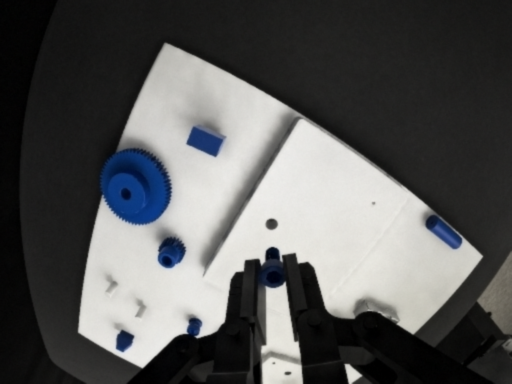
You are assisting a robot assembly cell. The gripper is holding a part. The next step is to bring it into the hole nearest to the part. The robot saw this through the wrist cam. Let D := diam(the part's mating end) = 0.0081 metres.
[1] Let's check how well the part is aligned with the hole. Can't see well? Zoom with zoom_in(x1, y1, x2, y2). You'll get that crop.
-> zoom_in(210, 190, 330, 310)
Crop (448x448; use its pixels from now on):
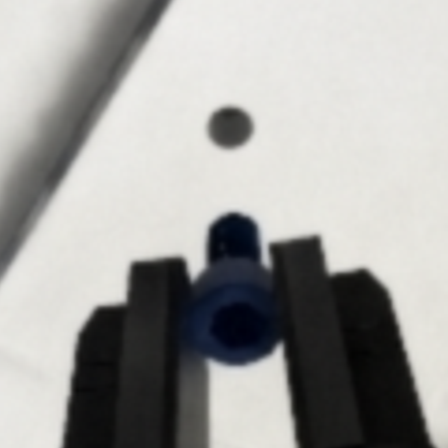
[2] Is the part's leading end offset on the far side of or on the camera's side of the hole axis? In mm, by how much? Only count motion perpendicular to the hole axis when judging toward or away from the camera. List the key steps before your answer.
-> Leading end at (233, 235), hole at (229, 127)
Gap along the axis ≈ 42.6 mm
Pushed straight in, it lands at (226, 116)
Its miss has a component of 11.2 px towards the camera
Scale that way ≈ 4.61 px/mm
Offset = 11.2 / 4.61 = 2.4 mm
Final answer: camera's side, 2.4 mm
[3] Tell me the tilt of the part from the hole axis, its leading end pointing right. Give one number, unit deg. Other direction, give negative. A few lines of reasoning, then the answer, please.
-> Leading end at (233, 235)
20 mm back along its center line: (236, 297)
If it were straight, that would be at (237, 313)
The difference has a component of 0.5 px left
At about 7.38 px/mm, that's 0.5 / 7.38 = 0.1 mm
Its rear end leans asin(0.1 / 20) = 0° that way
Final answer: 0
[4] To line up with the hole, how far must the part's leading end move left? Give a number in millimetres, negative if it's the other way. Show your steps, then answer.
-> Leading end at (233, 235), hole at (229, 127)
Gap along the axis ≈ 42.6 mm
Pushed straight in, it lands at (226, 116)
Its miss has a component of 2.5 px left
Scale that way ≈ 5.14 px/mm
Offset = 2.5 / 5.14 = 0.5 mm
Final answer: -0.5
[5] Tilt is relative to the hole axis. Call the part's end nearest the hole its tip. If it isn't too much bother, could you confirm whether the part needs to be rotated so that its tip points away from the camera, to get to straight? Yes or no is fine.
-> No
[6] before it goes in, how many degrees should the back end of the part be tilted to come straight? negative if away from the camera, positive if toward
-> -8°
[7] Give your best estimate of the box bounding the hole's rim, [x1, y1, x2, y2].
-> [206, 107, 252, 148]
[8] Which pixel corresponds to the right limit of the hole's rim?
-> (252, 126)
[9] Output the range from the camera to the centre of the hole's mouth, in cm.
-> 18.8 cm
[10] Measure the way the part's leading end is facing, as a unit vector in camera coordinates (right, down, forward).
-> [0.04, -0.20, 0.98]
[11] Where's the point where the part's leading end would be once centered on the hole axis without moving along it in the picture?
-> (237, 248)
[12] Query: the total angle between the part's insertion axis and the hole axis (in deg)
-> 8°
